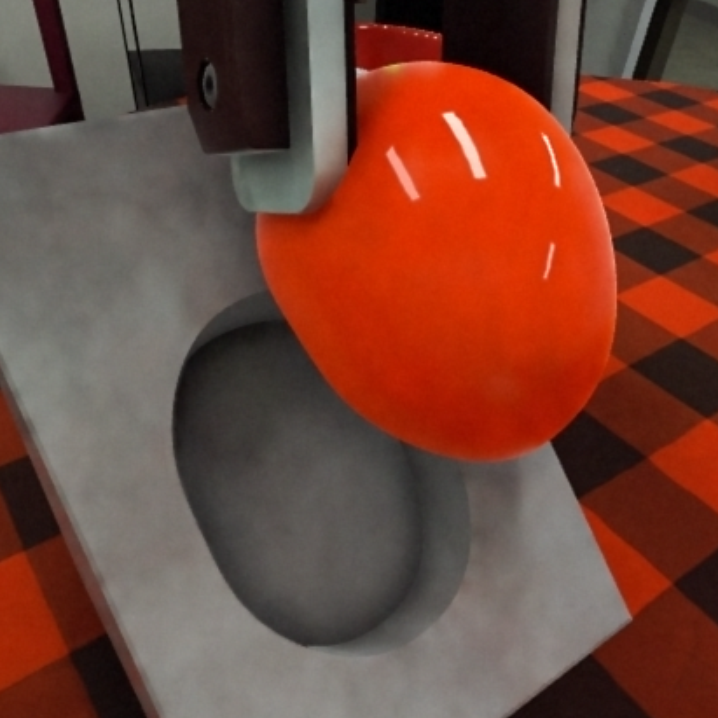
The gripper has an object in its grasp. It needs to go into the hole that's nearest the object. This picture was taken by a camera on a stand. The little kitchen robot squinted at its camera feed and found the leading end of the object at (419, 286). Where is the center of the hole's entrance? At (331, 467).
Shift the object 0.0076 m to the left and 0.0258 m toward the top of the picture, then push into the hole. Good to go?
No. That move goes the wrong way. Tilt the object's tail end 7° to the right and 12° toward the bottom of the picture, pivoting on its leading end. Move the object 0.0076 m to the left and 0.0258 m toward the bottom of the picture. Then guide it straight in.

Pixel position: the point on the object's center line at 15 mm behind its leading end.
(457, 220)

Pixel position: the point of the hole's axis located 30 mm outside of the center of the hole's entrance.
(418, 430)

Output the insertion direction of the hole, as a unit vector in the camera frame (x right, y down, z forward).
[-0.40, 0.19, 0.90]

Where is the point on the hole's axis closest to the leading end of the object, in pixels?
(373, 449)

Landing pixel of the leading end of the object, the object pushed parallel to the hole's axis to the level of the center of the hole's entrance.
(374, 324)

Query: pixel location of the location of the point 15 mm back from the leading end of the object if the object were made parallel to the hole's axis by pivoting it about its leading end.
(472, 242)
